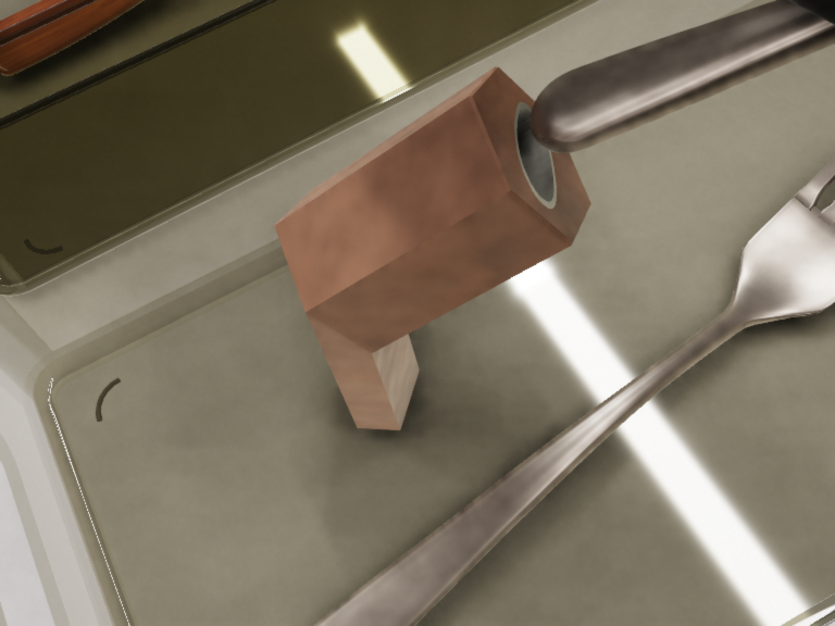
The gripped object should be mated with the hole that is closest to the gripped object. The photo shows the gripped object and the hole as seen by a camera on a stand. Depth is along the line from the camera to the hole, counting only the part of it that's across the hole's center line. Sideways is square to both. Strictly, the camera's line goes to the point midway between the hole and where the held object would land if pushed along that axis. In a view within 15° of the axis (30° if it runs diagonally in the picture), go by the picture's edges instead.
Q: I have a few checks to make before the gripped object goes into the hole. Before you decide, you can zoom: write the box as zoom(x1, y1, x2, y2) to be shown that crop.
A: zoom(440, 0, 810, 370)
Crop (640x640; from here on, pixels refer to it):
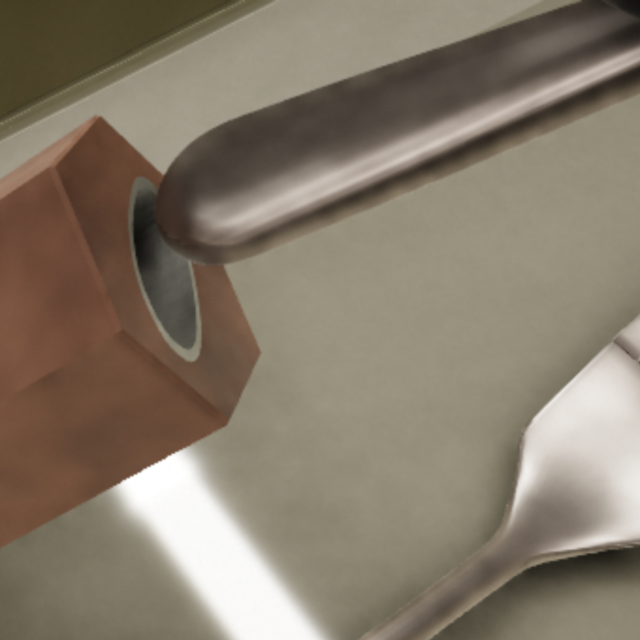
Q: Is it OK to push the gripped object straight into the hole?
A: No. Tilt the gripped object's back end 10° toward the top of the picture and 5° toward the viewer, pivoting on its leading end. Shift the gripped object 0.0041 m toward the bottom of the picture and 0.0025 m away from the viewer. Then guide it straight in.
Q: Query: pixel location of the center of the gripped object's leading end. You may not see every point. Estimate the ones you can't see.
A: [156, 221]
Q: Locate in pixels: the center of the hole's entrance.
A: [163, 264]
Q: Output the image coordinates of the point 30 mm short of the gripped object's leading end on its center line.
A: [444, 105]
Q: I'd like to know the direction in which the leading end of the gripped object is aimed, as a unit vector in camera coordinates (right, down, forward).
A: [-0.86, 0.29, 0.42]
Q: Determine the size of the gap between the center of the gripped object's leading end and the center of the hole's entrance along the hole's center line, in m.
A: 0.0027 m
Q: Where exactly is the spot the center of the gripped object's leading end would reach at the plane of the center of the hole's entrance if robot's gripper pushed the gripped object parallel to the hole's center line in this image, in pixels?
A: [135, 234]
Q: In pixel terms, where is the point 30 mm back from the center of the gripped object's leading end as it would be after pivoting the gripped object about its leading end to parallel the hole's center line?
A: [417, 58]
